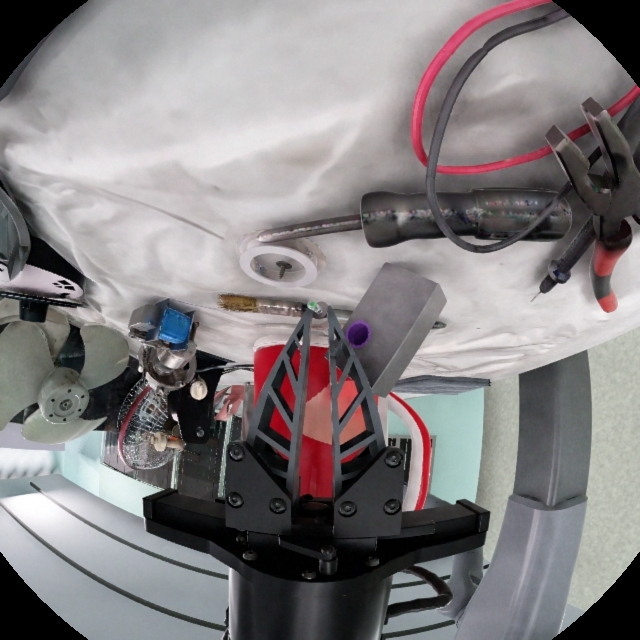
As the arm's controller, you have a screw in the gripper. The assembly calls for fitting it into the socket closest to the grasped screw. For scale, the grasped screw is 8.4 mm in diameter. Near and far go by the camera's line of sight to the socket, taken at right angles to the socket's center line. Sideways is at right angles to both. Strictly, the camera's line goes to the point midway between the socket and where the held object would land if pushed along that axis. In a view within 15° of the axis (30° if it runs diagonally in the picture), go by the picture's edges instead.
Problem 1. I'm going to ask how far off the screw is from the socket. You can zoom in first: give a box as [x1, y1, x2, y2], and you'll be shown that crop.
[280, 260, 380, 360]
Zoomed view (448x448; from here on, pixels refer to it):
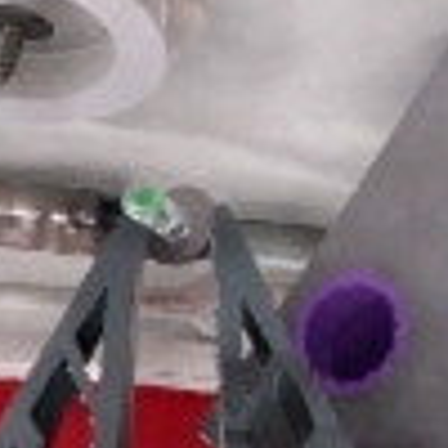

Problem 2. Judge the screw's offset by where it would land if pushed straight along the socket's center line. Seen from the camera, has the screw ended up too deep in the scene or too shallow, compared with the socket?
Too deep

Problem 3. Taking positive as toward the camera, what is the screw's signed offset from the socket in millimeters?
-5.3 mm

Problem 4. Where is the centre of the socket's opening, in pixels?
[348, 332]

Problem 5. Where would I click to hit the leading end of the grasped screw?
[190, 232]

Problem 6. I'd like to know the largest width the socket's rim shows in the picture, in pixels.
105 px

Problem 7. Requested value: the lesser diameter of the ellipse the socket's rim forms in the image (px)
86 px

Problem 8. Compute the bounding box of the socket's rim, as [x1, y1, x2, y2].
[304, 283, 395, 383]

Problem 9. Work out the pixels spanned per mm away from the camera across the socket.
7.5

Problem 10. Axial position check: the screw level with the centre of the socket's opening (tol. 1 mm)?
No

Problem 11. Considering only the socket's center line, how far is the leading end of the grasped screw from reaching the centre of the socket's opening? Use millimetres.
24.8 mm

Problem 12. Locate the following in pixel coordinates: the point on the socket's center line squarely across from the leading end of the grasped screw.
[226, 253]
